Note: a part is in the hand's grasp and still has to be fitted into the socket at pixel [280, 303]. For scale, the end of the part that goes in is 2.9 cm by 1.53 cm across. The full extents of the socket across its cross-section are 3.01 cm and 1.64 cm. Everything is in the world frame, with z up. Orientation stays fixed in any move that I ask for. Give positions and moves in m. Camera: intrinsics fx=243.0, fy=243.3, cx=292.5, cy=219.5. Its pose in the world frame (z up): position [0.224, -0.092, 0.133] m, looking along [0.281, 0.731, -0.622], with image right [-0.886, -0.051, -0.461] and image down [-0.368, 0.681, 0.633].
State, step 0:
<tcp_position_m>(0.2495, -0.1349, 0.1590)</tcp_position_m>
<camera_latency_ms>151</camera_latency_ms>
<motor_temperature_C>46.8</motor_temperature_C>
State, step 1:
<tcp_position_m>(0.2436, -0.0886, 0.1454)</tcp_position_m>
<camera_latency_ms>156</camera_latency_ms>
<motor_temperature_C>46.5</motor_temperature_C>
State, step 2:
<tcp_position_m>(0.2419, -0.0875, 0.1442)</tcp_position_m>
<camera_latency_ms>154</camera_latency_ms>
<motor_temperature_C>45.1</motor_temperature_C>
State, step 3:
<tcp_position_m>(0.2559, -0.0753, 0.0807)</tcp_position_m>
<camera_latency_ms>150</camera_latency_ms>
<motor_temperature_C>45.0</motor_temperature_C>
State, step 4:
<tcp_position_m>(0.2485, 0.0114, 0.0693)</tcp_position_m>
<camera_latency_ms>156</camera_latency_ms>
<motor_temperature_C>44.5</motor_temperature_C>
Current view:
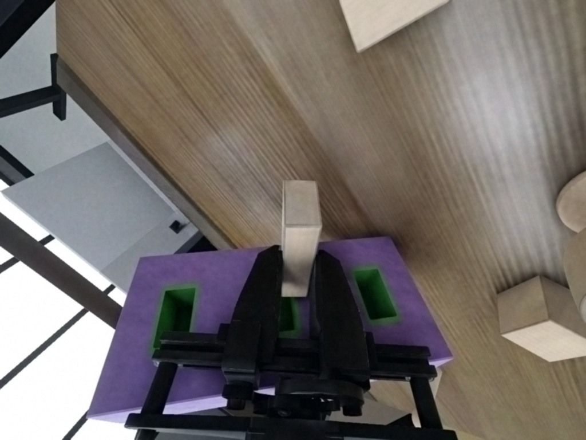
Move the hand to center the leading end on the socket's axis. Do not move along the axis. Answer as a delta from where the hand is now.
(-0.0018, 0.0000, 0.0193)

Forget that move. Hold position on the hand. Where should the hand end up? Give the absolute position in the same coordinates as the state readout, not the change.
(0.2485, 0.0114, 0.0693)

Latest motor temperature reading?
44.5 C
